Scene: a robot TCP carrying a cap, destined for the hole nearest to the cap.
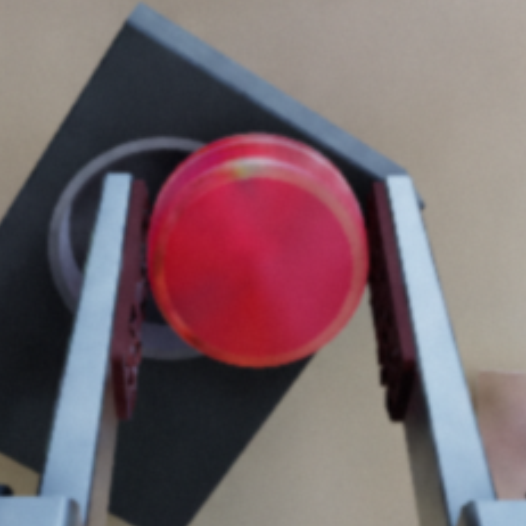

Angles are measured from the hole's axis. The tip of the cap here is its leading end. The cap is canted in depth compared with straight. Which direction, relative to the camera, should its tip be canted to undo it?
Toward the camera

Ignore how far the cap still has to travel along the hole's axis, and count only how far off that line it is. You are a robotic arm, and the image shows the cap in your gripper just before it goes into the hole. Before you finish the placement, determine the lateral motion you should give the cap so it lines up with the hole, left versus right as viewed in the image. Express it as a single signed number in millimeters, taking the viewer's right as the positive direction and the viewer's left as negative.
-17.1 mm

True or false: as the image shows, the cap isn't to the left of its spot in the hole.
True

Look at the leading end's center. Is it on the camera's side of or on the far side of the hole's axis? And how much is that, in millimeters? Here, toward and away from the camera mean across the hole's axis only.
5.3 mm to the camera's side

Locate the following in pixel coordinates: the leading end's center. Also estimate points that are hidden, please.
(256, 235)

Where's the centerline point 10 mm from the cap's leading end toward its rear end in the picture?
(257, 254)

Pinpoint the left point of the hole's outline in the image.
(58, 243)

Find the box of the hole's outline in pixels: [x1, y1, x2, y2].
[59, 148, 275, 350]

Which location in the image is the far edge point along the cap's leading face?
(247, 334)

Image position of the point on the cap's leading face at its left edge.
(150, 227)

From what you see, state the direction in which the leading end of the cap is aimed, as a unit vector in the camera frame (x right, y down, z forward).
[0.01, -0.19, 0.98]

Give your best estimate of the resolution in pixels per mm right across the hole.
5.1

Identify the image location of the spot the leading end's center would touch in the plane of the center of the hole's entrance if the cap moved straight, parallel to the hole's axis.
(256, 233)

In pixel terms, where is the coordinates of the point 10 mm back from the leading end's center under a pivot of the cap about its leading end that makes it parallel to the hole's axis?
(257, 256)

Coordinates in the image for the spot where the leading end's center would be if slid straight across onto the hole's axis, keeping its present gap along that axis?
(166, 254)
